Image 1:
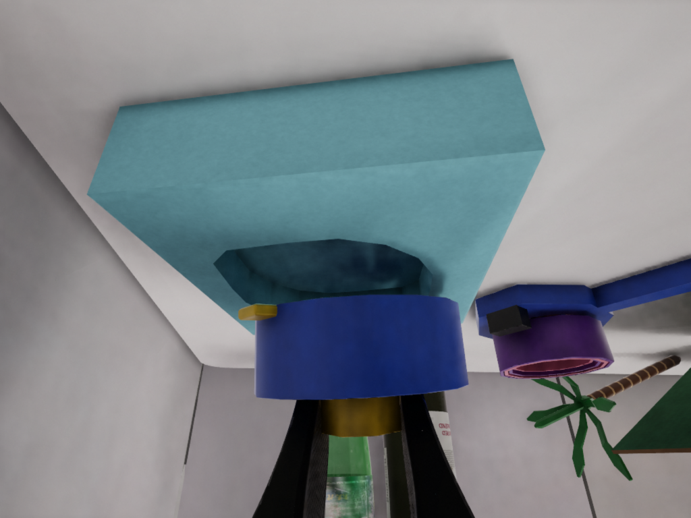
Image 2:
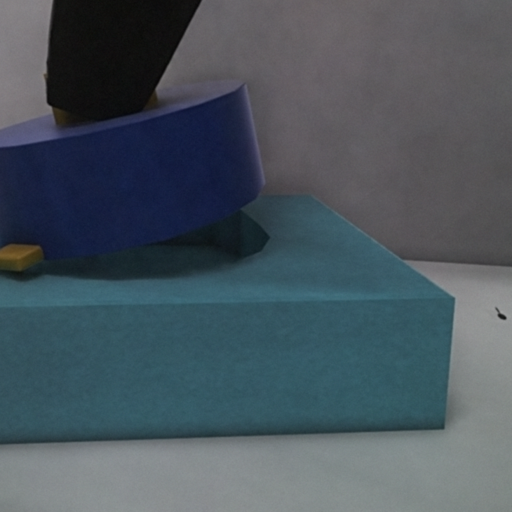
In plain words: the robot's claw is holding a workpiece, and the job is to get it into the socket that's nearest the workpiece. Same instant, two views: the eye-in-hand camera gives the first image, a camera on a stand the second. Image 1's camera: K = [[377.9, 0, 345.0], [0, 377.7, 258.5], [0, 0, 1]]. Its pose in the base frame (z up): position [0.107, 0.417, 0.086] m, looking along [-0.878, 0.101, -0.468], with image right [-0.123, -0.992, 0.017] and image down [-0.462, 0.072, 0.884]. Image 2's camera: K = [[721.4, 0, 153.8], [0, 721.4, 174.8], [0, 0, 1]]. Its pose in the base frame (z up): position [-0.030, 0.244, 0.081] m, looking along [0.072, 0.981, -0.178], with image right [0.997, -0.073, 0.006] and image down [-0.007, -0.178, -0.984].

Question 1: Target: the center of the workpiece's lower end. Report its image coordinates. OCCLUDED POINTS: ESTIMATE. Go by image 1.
(355, 311)

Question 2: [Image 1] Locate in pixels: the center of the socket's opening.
(332, 289)

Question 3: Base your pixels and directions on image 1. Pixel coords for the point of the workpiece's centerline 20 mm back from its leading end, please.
(359, 368)

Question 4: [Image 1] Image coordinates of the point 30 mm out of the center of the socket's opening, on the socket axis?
(332, 372)

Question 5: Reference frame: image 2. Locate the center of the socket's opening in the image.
(136, 232)

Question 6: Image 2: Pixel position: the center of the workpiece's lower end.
(130, 209)

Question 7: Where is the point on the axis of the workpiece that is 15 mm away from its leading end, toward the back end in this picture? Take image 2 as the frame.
(117, 154)

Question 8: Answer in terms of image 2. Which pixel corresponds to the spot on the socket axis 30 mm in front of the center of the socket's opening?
(136, 124)

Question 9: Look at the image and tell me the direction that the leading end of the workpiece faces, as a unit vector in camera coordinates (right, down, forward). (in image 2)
[0.22, 0.96, 0.20]

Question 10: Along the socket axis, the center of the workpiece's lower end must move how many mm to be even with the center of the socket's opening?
8.4 mm

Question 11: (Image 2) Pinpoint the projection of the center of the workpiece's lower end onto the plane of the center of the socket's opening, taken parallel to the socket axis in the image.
(130, 240)

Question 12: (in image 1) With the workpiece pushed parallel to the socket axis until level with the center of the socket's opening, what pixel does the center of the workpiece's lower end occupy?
(355, 290)

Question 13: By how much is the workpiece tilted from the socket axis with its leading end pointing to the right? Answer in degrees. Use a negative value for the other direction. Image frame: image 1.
-2

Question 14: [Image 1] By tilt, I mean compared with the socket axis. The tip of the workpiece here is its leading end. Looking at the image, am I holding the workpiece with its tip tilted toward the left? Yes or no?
Yes

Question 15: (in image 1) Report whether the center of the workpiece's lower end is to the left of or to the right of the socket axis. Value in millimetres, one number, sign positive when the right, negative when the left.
8.3

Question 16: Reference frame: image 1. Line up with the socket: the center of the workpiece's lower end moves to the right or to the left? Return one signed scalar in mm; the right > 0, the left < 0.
-8.3

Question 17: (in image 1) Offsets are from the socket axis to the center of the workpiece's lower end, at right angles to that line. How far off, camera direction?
1.0 mm too far from the camera.

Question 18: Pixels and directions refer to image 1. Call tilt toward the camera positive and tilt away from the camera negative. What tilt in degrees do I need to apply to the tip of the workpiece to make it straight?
-13°

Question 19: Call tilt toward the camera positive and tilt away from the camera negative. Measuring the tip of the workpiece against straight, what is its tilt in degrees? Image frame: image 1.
+13°

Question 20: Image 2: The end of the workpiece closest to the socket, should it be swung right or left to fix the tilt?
It should be swung left.

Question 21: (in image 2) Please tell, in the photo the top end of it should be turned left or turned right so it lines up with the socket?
right

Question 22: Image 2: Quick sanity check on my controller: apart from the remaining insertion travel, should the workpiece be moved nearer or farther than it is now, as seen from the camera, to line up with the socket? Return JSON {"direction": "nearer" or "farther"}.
{"direction": "farther"}

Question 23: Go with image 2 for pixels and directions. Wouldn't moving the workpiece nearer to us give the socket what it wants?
No
